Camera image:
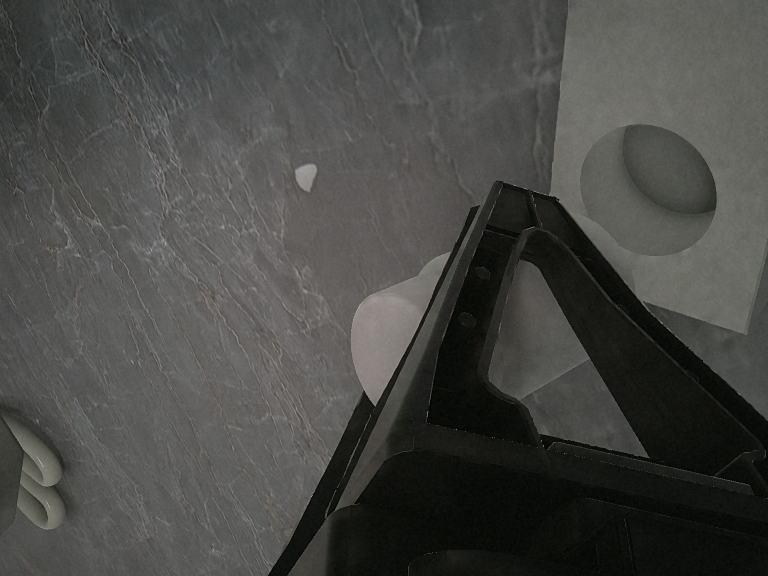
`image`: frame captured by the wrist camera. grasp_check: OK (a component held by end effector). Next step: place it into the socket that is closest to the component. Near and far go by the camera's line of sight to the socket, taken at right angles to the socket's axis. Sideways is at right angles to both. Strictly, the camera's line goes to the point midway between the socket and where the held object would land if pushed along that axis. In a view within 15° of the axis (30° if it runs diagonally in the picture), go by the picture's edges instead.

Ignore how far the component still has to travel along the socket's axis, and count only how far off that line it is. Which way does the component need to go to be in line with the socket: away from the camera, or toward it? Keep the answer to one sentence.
It needs to go toward the camera.

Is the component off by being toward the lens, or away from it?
Away from the lens, 4.0 mm.

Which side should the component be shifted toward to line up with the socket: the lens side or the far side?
the lens side

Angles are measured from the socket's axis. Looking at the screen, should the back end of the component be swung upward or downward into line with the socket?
downward

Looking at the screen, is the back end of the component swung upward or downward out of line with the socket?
upward

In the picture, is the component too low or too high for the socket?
It's too low in the picture.

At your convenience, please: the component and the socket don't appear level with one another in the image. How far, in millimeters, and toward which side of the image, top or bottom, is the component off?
Toward the bottom, 3.0 mm
